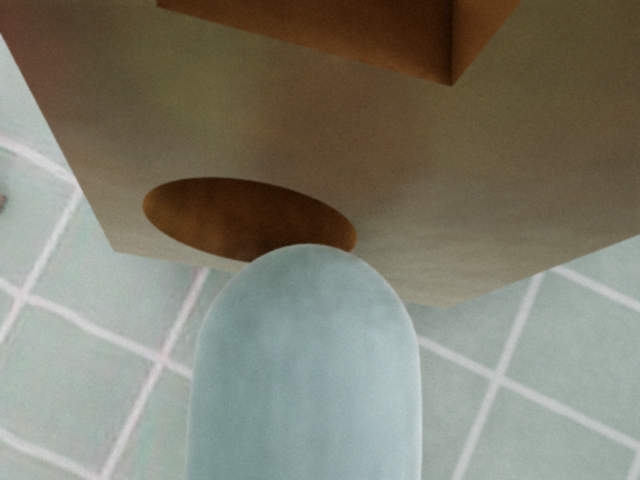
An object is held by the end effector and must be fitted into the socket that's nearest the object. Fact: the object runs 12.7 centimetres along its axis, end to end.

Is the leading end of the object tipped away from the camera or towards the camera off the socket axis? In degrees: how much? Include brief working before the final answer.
If it were straight, the object would be seen about 70° from end-on
It's seen about 75° from end-on
Its tail end leans 75 - 70 = 5° away from the camera, so its leading end points towards the camera
=> Towards, 5 deg

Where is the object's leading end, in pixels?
[311, 247]

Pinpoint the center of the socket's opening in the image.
[252, 230]

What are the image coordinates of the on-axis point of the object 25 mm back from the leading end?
[304, 428]

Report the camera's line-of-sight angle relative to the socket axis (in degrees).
69 deg

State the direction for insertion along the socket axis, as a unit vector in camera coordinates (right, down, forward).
[0.11, -0.93, 0.35]

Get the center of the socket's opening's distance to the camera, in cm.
7.1 cm

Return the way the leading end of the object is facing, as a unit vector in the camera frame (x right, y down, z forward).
[0.03, -0.96, 0.28]

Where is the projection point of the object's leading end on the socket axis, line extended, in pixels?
[250, 239]

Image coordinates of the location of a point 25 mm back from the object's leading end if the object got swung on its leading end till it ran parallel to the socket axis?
[290, 427]

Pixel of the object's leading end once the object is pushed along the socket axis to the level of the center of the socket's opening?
[313, 238]

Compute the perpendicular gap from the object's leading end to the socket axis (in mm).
9.1 mm
